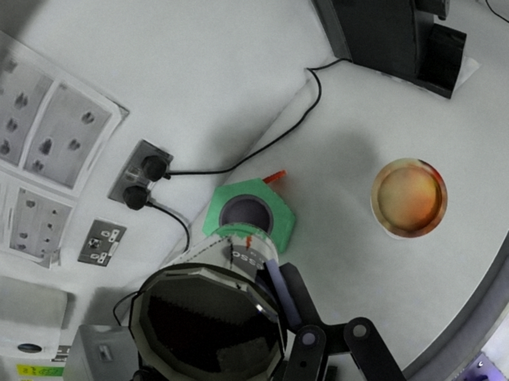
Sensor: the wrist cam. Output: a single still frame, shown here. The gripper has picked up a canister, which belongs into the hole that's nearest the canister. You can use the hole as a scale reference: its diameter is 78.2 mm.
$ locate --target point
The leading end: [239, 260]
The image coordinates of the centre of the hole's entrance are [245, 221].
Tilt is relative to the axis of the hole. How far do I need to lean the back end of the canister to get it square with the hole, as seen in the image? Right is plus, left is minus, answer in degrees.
2°
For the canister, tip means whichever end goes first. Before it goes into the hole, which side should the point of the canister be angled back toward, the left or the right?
It should be angled back toward the left.
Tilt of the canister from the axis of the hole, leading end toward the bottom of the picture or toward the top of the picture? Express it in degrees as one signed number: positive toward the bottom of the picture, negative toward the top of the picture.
-6
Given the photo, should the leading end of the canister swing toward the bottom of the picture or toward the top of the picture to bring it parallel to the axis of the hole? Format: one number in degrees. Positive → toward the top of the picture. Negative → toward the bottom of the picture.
-6
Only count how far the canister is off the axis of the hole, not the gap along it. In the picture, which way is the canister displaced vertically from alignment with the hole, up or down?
Down
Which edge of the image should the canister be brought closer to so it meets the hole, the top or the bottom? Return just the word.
top
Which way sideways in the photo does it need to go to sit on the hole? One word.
left
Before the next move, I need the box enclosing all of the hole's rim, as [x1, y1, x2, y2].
[221, 197, 270, 245]
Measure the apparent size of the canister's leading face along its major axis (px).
77
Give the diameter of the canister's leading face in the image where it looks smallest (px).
72
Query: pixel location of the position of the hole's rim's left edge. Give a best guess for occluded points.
[221, 221]
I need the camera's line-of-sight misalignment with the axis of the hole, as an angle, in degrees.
4
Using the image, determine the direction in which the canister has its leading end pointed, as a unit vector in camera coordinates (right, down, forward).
[0.06, 0.01, 1.00]
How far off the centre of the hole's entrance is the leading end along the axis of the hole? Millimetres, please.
Hard to tell from nearly end-on: roughly 128 to 165 mm. A side view would settle it.
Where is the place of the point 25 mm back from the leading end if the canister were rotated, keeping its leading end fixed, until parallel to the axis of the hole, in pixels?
[236, 266]
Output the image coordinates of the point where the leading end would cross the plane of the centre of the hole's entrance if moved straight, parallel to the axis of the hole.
[248, 242]
